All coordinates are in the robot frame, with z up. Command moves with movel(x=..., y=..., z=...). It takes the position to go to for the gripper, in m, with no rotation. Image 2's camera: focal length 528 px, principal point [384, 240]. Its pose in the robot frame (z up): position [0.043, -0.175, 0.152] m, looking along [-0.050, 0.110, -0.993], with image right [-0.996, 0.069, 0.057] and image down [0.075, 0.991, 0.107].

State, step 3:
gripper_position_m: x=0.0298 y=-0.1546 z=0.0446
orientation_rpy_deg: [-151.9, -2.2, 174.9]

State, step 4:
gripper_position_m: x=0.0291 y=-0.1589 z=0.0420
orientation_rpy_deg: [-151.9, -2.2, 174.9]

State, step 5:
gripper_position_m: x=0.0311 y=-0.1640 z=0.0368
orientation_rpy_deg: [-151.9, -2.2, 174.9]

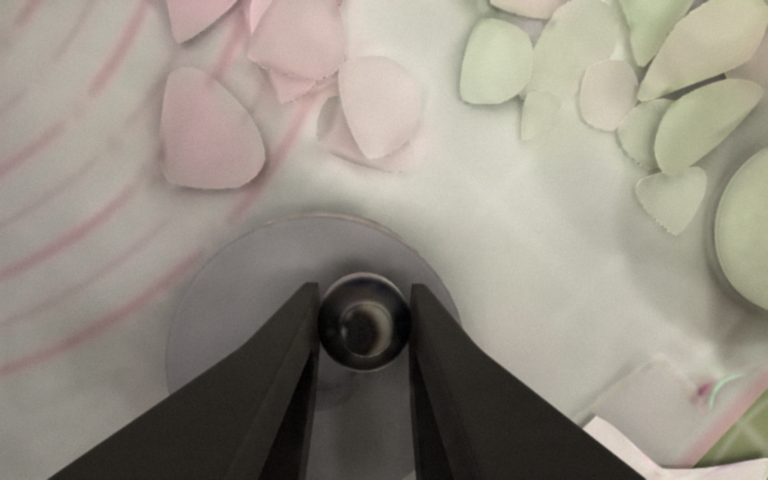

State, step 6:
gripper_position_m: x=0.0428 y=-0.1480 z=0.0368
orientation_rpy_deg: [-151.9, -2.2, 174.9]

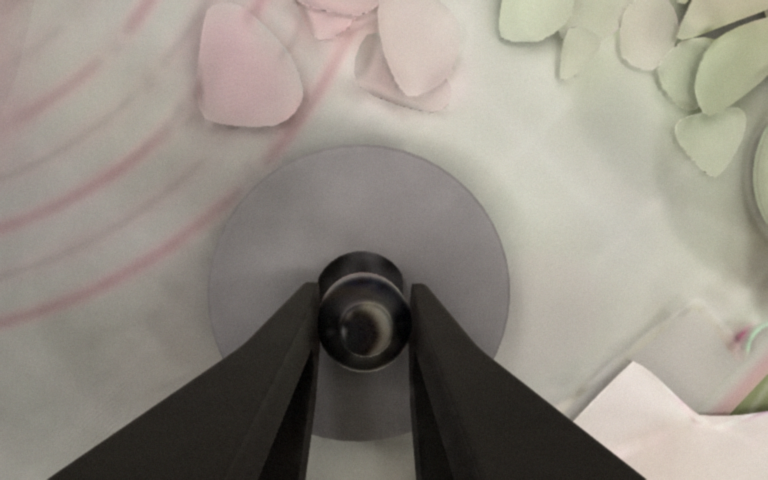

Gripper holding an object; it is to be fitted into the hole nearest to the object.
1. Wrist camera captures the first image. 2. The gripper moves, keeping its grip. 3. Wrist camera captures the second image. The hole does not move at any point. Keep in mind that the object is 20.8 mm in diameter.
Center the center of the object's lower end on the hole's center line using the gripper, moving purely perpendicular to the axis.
movel(x=0.0429, y=-0.1517, z=0.0368)
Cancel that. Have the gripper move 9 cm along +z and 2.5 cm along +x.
movel(x=0.0678, y=-0.1480, z=0.1268)
